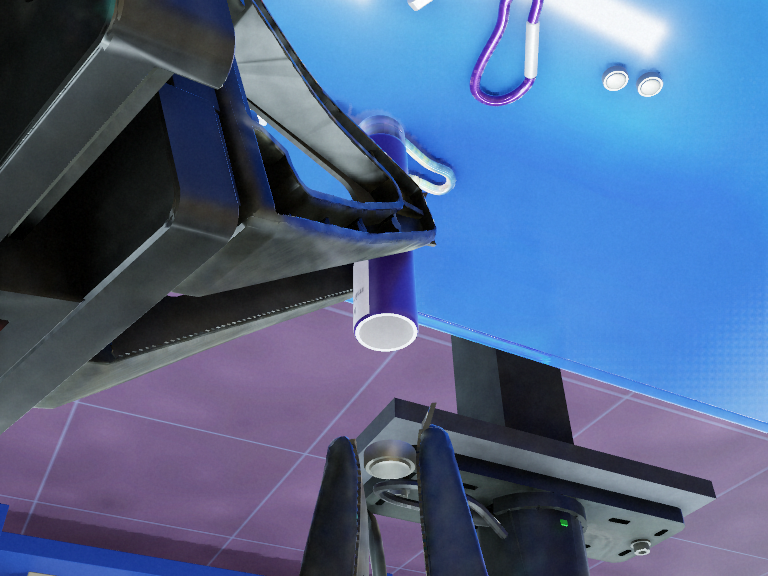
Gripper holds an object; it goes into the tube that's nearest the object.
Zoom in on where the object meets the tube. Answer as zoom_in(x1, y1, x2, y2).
zoom_in(260, 230, 540, 510)
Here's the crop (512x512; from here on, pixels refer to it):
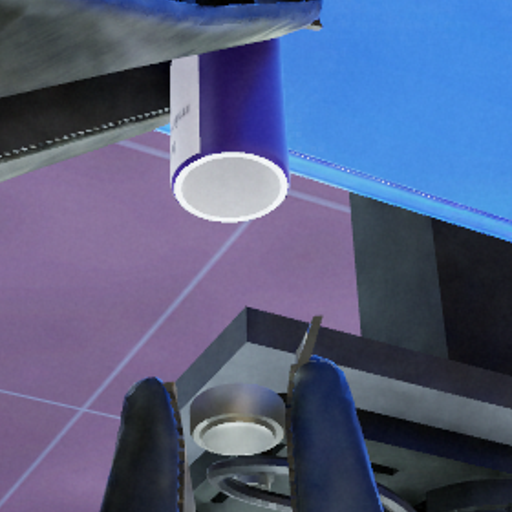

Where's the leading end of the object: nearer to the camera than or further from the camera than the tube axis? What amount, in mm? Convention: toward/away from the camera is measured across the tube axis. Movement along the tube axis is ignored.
nearer, 7 mm

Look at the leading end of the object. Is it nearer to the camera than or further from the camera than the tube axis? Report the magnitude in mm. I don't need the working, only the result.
nearer, 7 mm
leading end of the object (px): [237, 405]
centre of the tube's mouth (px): [231, 187]
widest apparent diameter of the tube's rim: 99 px
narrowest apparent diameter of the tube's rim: 60 px
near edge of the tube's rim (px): [230, 156]
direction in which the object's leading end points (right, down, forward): [-0.02, -0.77, 0.64]
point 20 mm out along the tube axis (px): [234, 348]
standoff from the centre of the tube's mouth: 30 mm
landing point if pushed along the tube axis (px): [232, 149]
